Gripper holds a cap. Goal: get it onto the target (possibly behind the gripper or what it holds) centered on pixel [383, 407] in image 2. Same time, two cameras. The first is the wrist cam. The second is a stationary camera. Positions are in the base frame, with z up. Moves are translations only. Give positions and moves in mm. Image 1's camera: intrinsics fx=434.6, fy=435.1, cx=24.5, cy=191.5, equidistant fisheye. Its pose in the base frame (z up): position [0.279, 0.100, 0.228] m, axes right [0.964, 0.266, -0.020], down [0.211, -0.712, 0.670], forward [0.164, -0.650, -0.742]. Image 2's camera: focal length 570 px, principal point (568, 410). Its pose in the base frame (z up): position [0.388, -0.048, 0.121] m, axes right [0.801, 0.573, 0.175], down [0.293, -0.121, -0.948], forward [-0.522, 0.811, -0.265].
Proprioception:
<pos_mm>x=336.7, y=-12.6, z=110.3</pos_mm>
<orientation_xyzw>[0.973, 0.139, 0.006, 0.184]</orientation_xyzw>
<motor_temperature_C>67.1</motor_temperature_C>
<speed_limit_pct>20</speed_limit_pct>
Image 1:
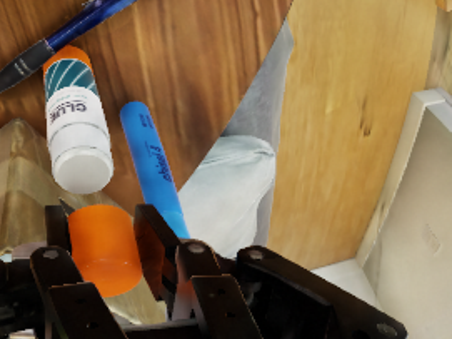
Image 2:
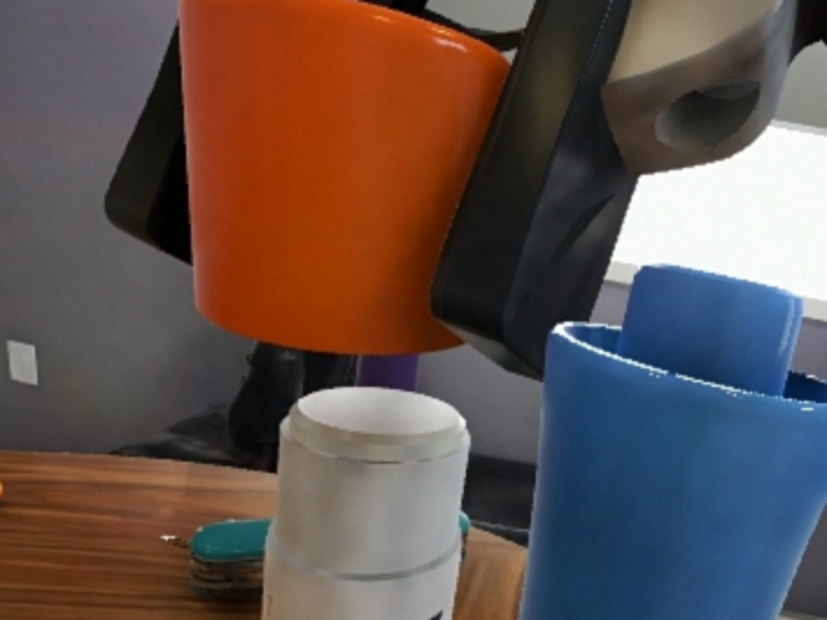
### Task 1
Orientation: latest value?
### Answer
[0.973, 0.139, 0.006, 0.184]
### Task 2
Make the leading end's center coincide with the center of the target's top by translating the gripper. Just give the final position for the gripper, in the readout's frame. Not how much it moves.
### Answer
x=328.0, y=-0.6, z=95.8
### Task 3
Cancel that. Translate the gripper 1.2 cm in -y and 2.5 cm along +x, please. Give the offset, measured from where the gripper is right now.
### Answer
x=25.0, y=-12.0, z=0.0
